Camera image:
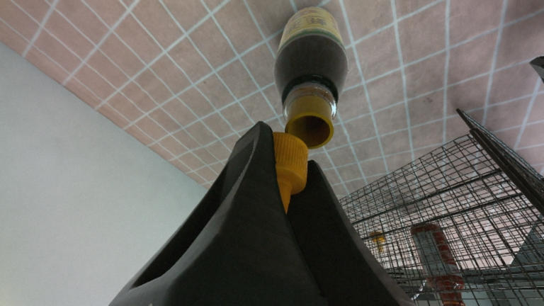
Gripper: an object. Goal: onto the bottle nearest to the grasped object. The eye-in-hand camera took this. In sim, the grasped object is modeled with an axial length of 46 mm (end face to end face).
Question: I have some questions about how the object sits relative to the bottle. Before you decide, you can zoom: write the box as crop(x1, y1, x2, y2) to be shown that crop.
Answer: crop(210, 10, 390, 190)
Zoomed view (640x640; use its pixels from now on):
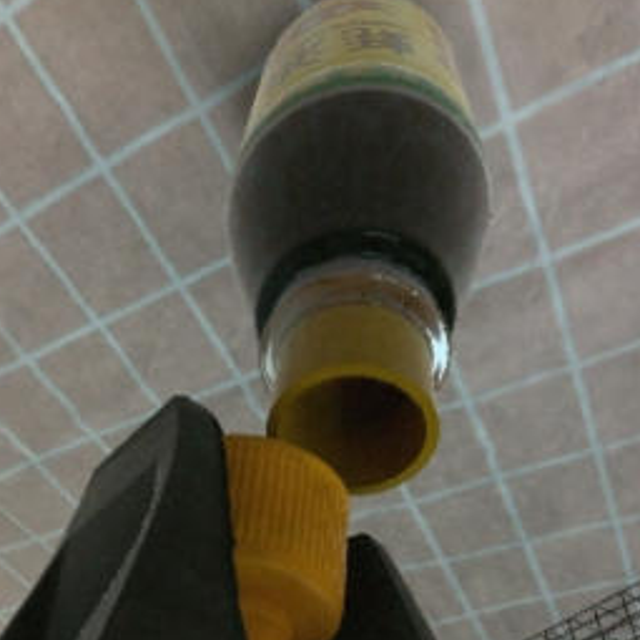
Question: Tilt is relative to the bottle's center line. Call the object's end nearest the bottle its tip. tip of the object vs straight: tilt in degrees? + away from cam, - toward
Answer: -6°
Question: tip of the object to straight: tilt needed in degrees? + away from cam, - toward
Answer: +6°
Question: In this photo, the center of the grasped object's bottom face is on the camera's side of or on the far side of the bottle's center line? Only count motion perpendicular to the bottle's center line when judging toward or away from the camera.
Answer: far side
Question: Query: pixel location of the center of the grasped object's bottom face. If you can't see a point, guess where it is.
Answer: (247, 502)
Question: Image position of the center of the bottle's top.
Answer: (350, 436)
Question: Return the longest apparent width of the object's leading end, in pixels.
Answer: 203 px
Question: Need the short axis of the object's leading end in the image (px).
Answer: 126 px
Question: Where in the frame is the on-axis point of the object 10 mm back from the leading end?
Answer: (240, 557)
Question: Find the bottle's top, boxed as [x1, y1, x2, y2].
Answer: [265, 364, 439, 495]
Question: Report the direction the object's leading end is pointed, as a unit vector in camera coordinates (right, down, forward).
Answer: [0.13, -0.79, 0.60]
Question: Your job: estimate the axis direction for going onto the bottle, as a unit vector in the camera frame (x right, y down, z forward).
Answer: [0.13, -0.73, 0.67]
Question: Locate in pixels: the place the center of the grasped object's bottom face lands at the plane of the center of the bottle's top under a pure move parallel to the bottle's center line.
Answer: (251, 473)
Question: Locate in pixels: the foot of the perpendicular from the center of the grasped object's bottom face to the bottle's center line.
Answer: (350, 466)
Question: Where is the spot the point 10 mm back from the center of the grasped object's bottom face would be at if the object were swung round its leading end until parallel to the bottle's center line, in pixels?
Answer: (239, 553)
